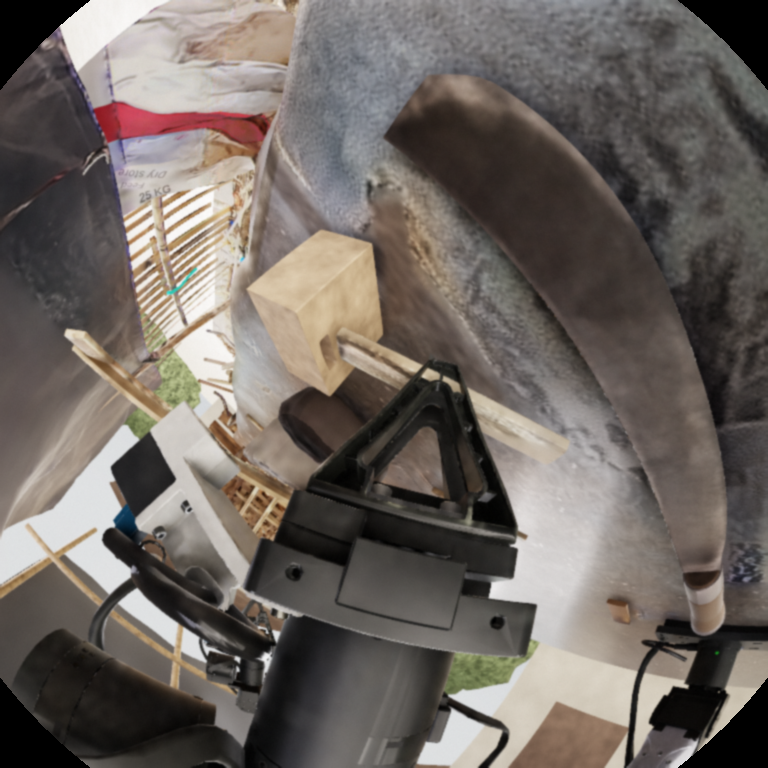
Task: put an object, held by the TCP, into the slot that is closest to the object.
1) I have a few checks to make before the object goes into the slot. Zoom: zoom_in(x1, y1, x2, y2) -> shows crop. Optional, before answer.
zoom_in(290, 270, 420, 400)
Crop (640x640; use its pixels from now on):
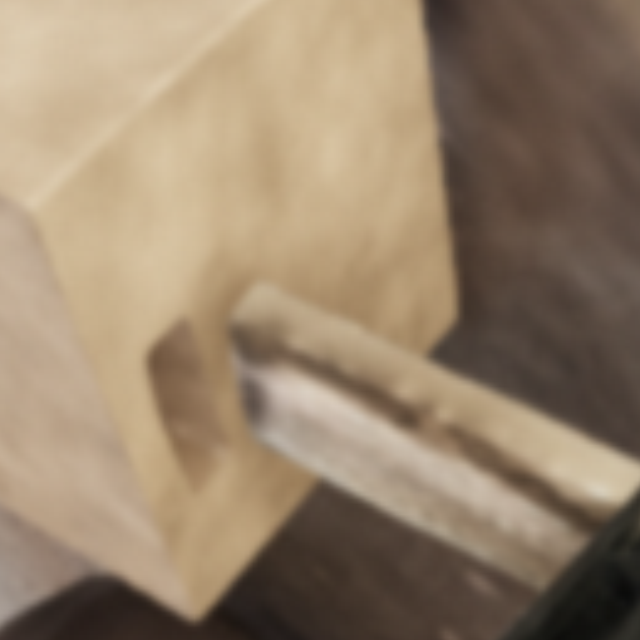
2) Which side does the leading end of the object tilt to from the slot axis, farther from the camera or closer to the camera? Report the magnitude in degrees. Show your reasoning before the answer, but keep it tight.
Leading end at (254, 366)
30 mm back along its center line: (524, 499)
If it were straight, that would be at (513, 497)
The difference has a component of 12.9 px farther from the camera
At about 3.85 px/mm, that's 12.9 / 3.85 = 3.4 mm
Its tail end leans asin(3.4 / 30) = 7° that way, so its leading end points closer to the camera
Answer: 7 deg closer
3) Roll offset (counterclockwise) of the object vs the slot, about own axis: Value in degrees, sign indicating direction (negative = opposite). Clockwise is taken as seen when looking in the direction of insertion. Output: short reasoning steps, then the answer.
Across its leading end, its midline runs from (237, 388) to (271, 344)
Matched to the slot, that would run from (237, 387) to (272, 344)
So it's rolled about 1° counterclockwise
Answer: +1
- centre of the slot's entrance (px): (188, 410)
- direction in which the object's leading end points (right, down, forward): [-0.86, -0.44, 0.25]
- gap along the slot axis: 4.3 mm
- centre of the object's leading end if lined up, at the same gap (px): (221, 428)
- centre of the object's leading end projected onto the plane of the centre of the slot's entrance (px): (221, 349)
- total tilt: 6 deg
